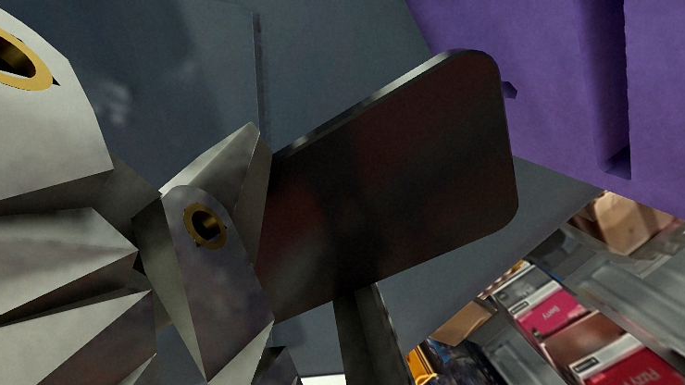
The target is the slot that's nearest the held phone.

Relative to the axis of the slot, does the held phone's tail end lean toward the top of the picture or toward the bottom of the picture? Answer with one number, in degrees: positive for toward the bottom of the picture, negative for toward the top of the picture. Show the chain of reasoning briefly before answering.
Leading end at (504, 144)
50 mm back along its center line: (377, 206)
If it were straight, that would be at (396, 234)
The difference has a component of 33.1 px toward the top of the picture
At about 2.57 px/mm, that's 33.1 / 2.57 = 12.9 mm
Its tail end leans asin(12.9 / 50) = 15° that way, so its leading end points toward the bottom of the picture
So: -15
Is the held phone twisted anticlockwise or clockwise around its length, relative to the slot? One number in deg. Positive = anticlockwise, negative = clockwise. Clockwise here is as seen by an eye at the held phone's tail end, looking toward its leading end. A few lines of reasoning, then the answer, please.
Across its leading end, its midline runs from (490, 54) to (513, 205)
Matched to the slot, that would run from (491, 54) to (512, 204)
So it's rolled about 1° anticlockwise
So: 1
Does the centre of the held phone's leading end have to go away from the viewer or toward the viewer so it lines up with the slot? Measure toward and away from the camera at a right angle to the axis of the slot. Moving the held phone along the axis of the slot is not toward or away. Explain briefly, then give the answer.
Leading end at (504, 144), slot at (606, 101)
Gap along the axis ≈ 31.9 mm
Pushed straight in, it lands at (584, 78)
Its miss has a component of 8.2 px toward the viewer
Scale that way ≈ 2.57 px/mm
Offset = 8.2 / 2.57 = 3.2 mm
So: away
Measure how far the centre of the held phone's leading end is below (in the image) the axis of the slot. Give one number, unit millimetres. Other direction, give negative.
-10.4
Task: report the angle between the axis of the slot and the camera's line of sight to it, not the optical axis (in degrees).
54
